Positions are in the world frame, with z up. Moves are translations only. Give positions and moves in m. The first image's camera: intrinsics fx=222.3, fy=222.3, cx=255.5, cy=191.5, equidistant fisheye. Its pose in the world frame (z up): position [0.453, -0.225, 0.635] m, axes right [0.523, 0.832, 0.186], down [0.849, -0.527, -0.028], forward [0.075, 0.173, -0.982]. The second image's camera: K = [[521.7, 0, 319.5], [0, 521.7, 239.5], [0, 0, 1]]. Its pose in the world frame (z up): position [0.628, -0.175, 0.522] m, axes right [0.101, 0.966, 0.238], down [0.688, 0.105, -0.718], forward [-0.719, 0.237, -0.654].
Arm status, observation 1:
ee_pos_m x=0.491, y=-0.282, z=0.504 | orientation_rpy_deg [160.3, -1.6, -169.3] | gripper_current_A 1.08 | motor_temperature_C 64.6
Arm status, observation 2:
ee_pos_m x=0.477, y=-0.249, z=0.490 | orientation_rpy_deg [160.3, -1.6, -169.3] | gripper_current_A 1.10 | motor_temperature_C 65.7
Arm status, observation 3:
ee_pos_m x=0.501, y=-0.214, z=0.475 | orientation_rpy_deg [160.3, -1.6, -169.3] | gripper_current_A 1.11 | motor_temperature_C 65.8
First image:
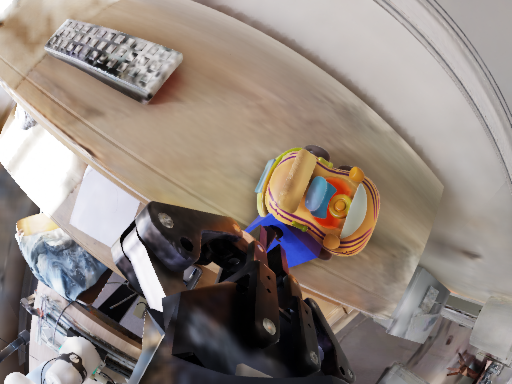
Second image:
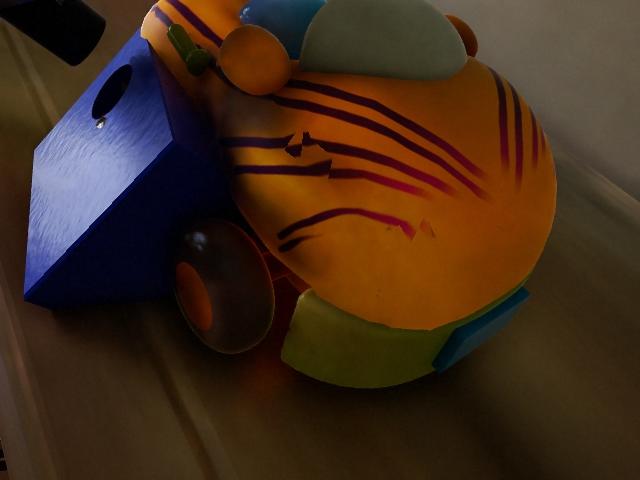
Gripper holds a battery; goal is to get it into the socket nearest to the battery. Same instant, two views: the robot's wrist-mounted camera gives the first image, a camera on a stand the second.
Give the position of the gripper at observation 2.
x=0.477, y=-0.249, z=0.490

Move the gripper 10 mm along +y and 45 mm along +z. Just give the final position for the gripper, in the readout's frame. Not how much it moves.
x=0.501, y=-0.204, z=0.520
